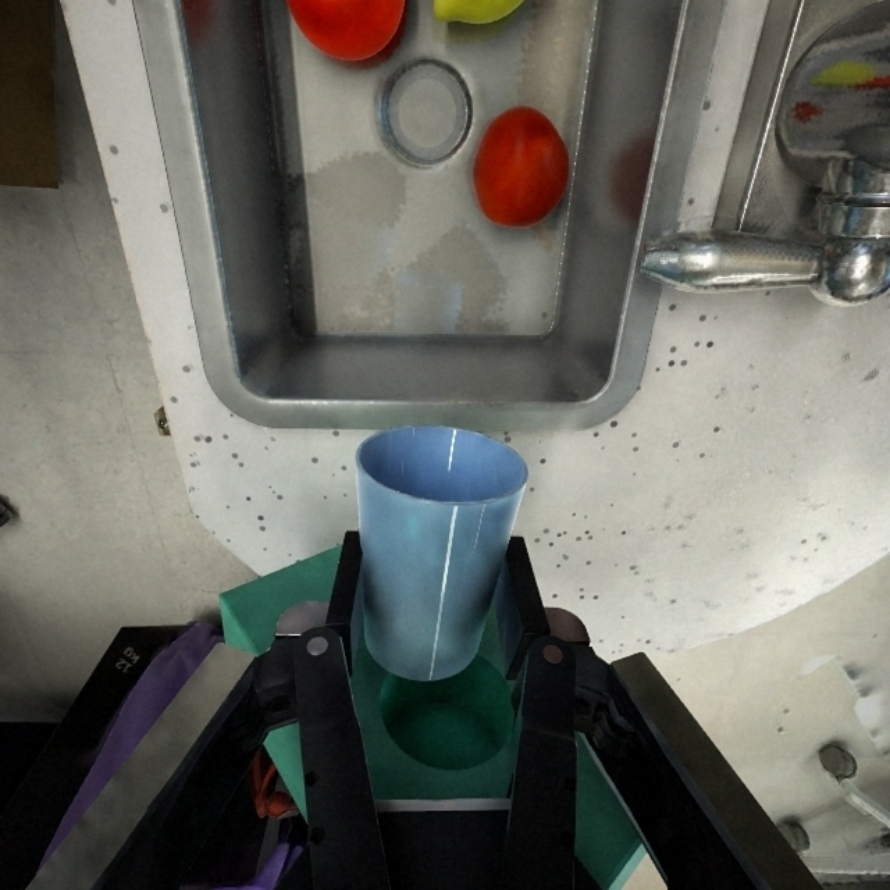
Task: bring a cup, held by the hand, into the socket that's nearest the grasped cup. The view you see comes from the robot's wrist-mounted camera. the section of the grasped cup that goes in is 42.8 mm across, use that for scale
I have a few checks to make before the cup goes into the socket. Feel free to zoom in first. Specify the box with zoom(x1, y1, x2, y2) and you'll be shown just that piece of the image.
zoom(110, 410, 570, 870)
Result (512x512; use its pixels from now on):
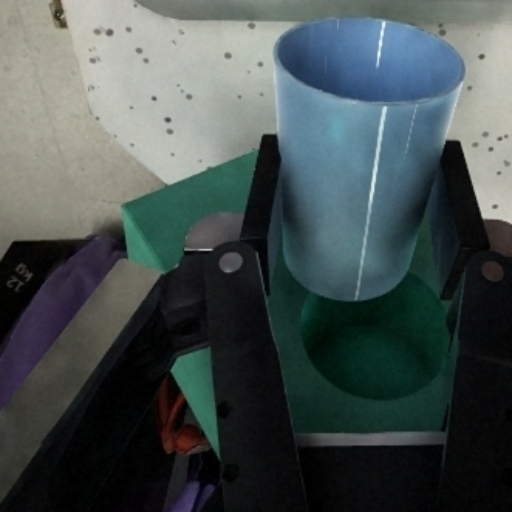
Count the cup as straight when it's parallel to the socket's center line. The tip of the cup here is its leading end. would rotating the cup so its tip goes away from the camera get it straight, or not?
yes
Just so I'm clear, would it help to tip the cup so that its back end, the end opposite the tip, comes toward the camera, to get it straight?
Yes
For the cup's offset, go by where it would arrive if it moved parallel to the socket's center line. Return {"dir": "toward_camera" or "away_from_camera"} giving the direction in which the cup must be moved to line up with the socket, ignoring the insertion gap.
{"dir": "toward_camera"}
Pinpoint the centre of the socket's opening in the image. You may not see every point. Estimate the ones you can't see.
[375, 323]
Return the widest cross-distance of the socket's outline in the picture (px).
152 px
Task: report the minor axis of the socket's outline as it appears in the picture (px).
136 px
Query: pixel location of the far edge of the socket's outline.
[382, 262]
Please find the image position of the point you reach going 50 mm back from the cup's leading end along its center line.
[363, 107]
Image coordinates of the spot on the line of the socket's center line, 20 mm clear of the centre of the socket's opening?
[384, 276]
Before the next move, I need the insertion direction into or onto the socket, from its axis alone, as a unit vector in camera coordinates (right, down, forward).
[-0.11, 0.87, 0.47]
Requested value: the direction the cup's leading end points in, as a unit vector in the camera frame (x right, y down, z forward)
[-0.11, 0.90, 0.41]
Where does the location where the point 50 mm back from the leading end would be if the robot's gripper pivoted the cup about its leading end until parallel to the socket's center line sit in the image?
[364, 115]
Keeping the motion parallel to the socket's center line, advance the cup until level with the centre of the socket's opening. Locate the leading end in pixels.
[343, 280]
